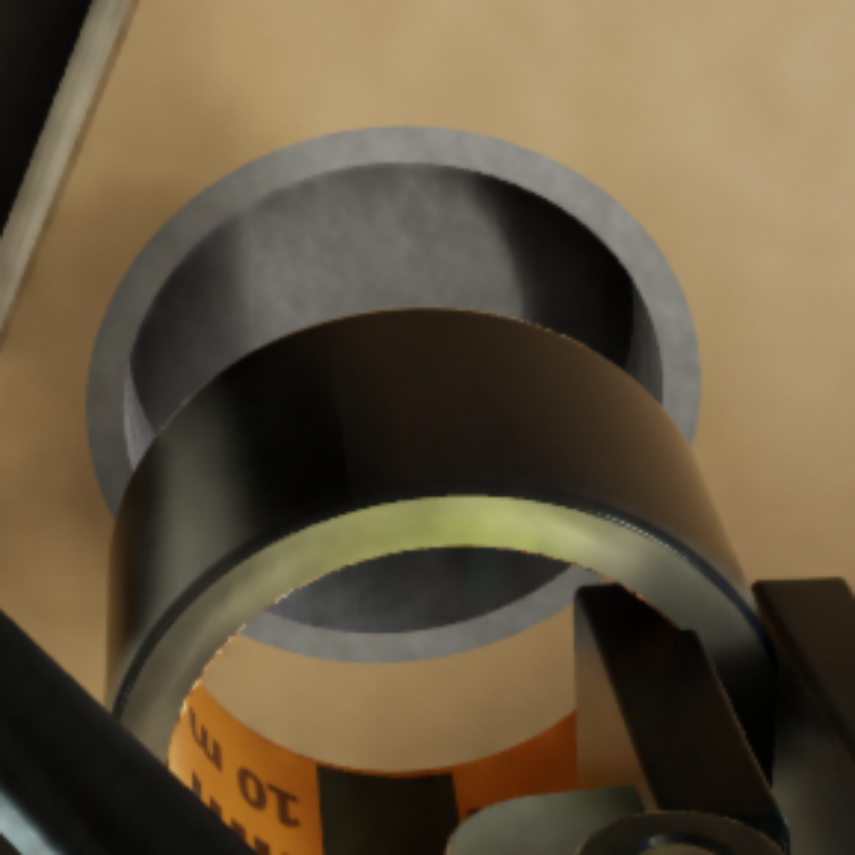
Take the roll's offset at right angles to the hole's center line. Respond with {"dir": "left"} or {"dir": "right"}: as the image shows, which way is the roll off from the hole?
{"dir": "left"}

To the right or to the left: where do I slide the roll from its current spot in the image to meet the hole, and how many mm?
To the right, 0.8 mm

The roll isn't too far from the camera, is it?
No, it isn't.
